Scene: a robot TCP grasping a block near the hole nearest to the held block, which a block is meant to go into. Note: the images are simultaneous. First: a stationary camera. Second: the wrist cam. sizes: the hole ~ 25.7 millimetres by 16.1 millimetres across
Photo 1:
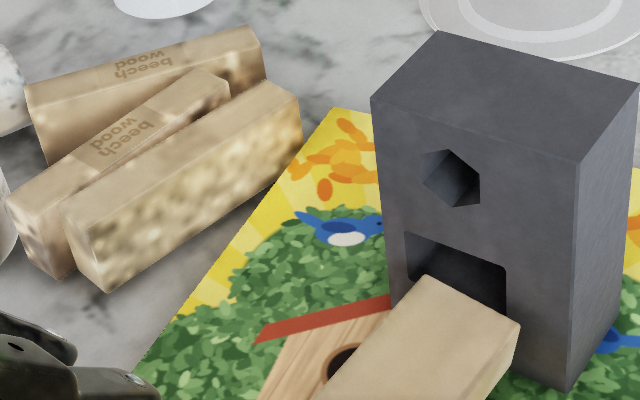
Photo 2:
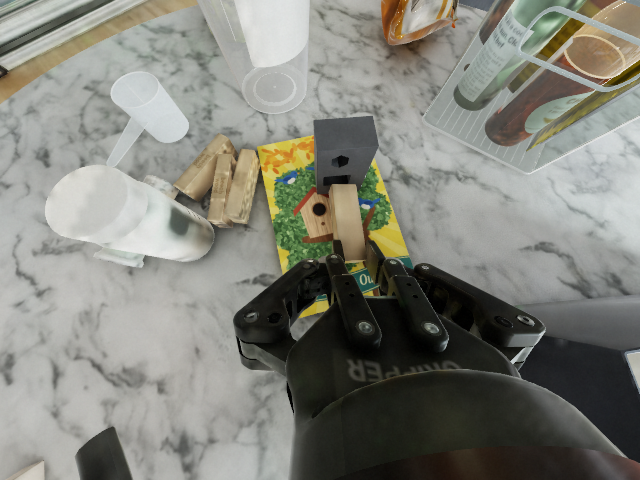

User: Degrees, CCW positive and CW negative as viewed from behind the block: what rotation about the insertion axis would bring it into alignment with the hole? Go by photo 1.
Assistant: 9°
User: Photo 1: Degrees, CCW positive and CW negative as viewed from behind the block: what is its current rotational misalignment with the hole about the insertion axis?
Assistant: -9°
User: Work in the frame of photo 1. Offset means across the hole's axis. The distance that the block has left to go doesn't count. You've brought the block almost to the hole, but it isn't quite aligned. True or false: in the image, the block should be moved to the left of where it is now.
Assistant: True
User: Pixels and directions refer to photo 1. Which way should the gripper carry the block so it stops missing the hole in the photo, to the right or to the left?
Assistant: It should carry it to the left.
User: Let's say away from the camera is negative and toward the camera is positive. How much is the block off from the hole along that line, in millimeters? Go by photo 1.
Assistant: -4.3 mm
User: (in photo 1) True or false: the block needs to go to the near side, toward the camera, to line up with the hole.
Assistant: True
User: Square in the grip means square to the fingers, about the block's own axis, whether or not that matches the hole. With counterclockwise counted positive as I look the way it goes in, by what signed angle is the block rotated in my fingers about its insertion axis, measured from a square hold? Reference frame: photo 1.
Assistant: -9°
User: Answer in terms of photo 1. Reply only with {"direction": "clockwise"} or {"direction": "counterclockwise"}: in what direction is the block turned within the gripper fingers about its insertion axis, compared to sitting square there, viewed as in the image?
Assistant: {"direction": "clockwise"}
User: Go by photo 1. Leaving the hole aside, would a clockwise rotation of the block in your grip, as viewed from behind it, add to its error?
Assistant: Yes
